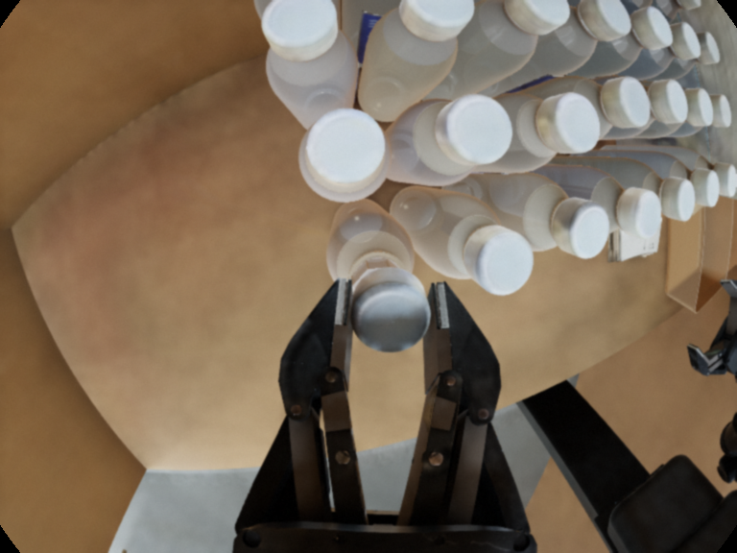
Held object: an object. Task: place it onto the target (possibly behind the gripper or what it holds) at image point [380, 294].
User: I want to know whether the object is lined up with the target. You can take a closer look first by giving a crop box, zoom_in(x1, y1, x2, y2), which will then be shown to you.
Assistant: zoom_in(340, 250, 460, 370)
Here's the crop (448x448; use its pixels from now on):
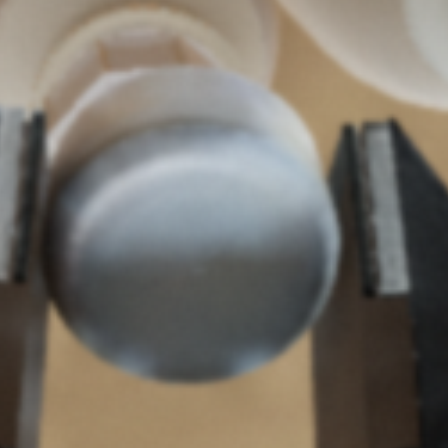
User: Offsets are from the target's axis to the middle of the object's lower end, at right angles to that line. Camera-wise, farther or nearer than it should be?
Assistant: Farther
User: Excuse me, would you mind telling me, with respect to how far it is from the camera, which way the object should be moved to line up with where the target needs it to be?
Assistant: Nearer the camera
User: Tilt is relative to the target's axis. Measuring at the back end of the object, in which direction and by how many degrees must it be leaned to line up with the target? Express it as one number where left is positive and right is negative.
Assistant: -6.4°
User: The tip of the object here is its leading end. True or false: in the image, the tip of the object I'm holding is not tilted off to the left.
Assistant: True
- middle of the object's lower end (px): (185, 192)
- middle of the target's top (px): (153, 167)
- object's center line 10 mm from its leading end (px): (188, 232)
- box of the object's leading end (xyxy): [48, 63, 322, 309]
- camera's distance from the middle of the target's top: 13.8 cm
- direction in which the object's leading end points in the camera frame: [0.02, -0.37, 0.93]
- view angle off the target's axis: 23.1°
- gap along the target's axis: 4.5 mm
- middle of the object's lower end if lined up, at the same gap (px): (157, 182)
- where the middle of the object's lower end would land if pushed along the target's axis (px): (180, 178)
